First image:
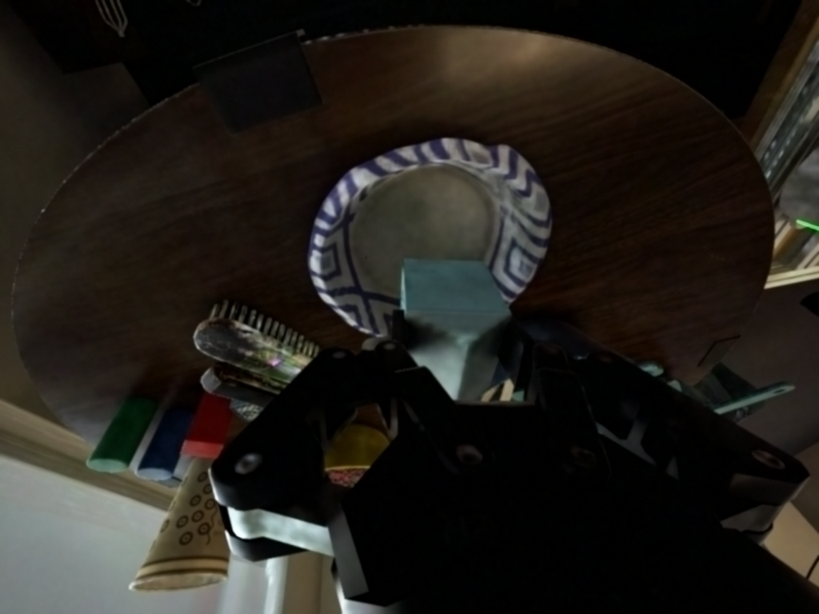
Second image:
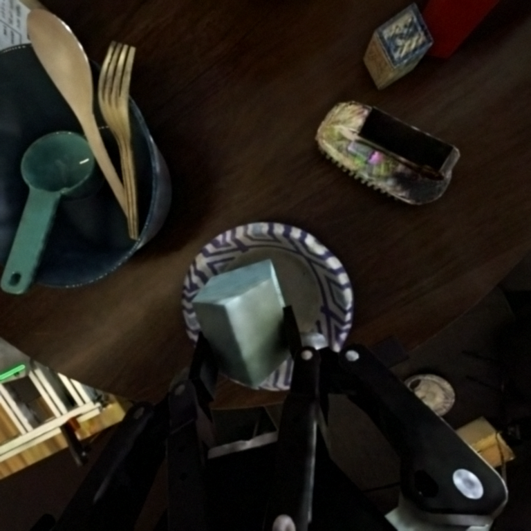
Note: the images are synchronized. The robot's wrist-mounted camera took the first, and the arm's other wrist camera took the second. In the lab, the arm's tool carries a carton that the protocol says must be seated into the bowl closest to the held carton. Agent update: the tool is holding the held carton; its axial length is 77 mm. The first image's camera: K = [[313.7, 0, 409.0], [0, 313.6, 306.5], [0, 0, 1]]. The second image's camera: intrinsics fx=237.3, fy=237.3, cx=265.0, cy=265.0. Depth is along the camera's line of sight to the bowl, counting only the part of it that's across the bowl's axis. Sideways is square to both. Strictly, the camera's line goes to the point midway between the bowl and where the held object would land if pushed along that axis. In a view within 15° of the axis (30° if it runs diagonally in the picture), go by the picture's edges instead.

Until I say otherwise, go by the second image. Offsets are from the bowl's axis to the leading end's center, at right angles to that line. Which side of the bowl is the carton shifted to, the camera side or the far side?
The camera side, 9.7 mm.

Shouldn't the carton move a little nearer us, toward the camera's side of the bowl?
No

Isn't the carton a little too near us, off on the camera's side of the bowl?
Yes

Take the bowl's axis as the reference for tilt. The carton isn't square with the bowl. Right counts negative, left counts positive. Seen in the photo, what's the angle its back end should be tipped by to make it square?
8°

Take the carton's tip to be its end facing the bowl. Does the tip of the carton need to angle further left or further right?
Further right

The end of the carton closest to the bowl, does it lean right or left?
It leans left.

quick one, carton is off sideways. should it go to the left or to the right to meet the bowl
to the right

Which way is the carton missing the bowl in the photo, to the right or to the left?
It's missing it to the left.

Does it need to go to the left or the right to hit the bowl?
right
